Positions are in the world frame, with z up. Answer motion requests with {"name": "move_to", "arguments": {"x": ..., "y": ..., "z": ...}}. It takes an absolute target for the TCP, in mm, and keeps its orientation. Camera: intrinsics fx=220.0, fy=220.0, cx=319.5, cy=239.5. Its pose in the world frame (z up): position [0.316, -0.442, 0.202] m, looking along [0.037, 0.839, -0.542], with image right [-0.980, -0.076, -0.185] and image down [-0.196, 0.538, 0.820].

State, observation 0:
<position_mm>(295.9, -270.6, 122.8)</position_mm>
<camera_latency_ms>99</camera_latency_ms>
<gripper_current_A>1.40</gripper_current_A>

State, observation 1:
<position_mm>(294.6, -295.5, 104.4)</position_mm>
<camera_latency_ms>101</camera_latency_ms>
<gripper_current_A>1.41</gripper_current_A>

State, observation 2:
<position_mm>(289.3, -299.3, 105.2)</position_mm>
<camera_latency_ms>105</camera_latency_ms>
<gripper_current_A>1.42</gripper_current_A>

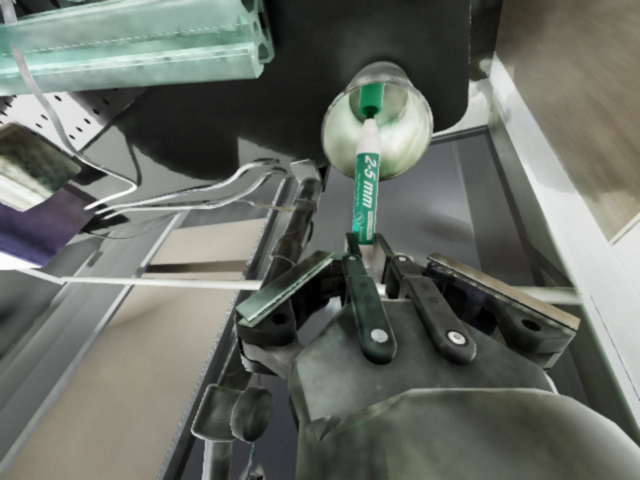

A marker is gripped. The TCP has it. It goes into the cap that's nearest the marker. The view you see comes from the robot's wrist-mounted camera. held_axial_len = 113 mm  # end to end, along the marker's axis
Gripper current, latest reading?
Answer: 1.42 A

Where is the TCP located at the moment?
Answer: (289.3, -299.3, 105.2)

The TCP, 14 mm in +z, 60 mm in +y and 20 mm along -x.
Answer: {"name": "move_to", "arguments": {"x": 269.3, "y": -239.3, "z": 119.2}}

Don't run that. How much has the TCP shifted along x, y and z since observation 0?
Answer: (-6.6, -28.7, -17.6)
